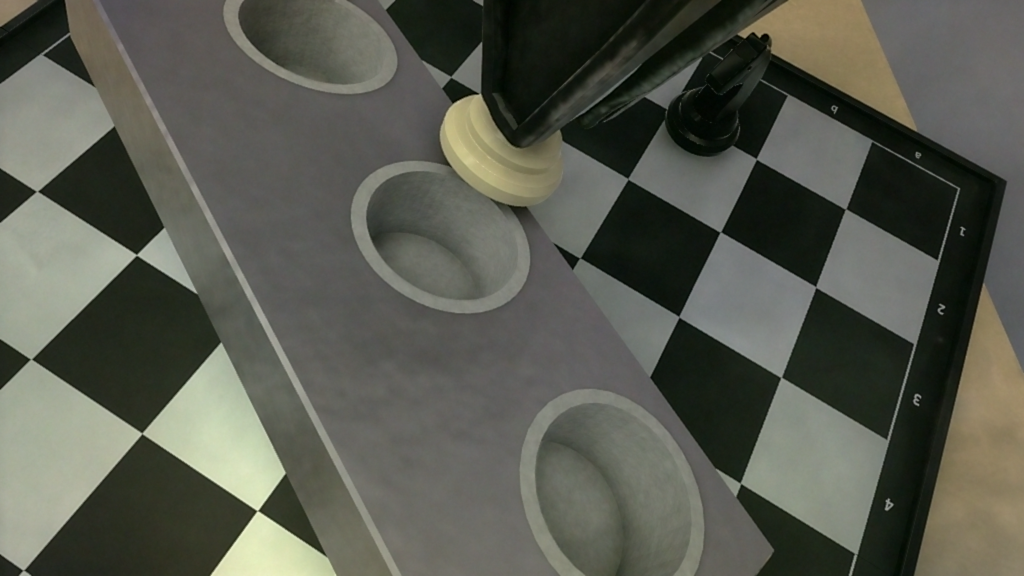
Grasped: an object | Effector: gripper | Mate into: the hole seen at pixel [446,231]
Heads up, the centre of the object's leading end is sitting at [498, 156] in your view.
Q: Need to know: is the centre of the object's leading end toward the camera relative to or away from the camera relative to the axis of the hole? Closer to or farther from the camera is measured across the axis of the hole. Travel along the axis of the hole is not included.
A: away
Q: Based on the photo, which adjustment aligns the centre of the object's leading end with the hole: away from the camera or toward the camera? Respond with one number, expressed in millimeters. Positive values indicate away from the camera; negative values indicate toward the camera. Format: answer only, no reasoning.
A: -22
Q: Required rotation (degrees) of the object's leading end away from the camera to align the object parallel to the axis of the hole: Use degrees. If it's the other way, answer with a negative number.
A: +1
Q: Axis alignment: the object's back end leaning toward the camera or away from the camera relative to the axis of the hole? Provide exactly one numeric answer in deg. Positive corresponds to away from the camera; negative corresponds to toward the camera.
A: +1
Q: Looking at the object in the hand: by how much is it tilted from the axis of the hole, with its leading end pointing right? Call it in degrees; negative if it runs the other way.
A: -2
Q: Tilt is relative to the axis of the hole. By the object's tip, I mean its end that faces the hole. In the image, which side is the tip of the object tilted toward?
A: Left
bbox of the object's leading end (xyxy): [438, 110, 553, 207]
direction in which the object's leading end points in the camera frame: [-0.46, 0.53, 0.71]
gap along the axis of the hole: 4 mm
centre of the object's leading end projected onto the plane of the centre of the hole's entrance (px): [491, 170]
